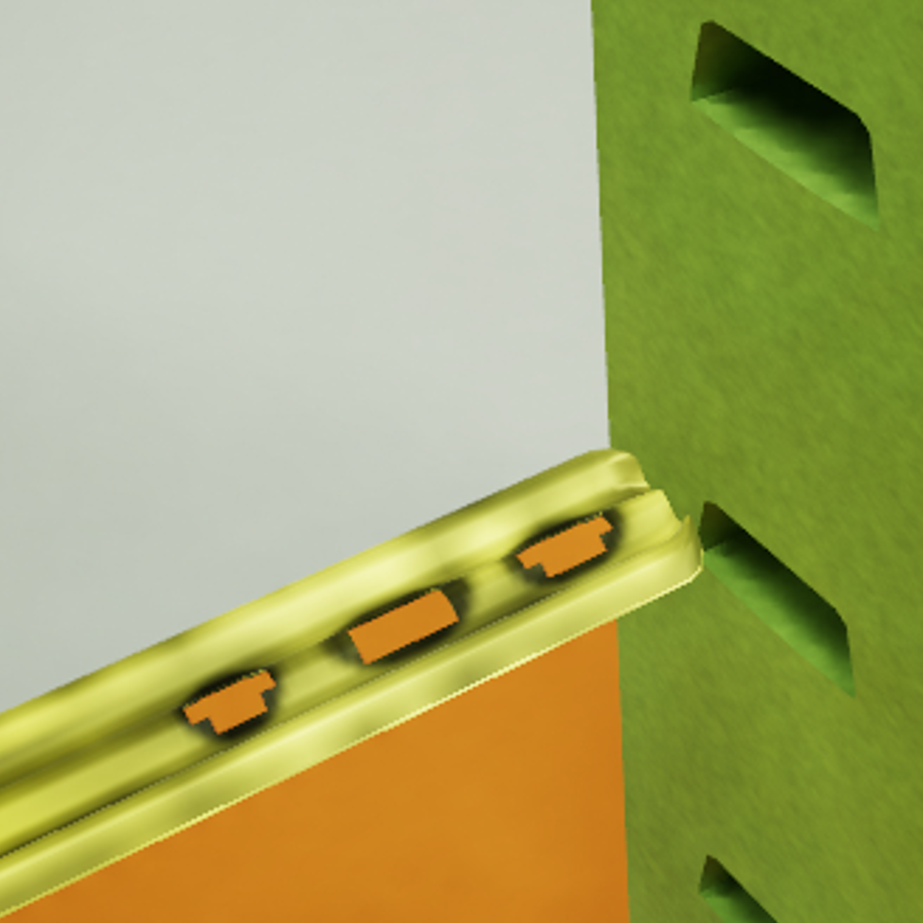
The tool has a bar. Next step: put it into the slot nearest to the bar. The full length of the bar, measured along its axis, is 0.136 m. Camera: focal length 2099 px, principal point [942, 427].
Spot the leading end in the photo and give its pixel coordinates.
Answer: [663, 496]

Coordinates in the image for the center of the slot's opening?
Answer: [772, 592]

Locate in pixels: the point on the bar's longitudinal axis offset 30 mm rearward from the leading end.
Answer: [204, 709]

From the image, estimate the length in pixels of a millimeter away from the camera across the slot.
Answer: 6.7

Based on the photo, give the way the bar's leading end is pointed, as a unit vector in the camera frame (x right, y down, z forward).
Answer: [0.81, -0.39, 0.43]

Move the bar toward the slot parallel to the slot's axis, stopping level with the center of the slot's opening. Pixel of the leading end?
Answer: [773, 447]

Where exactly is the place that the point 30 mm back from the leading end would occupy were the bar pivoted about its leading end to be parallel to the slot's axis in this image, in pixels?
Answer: [212, 699]

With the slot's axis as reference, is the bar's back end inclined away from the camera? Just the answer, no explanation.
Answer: Yes

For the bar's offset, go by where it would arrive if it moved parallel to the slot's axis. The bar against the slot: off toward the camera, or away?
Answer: toward the camera

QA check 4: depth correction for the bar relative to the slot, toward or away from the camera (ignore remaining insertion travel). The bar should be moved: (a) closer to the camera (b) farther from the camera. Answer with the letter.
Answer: b
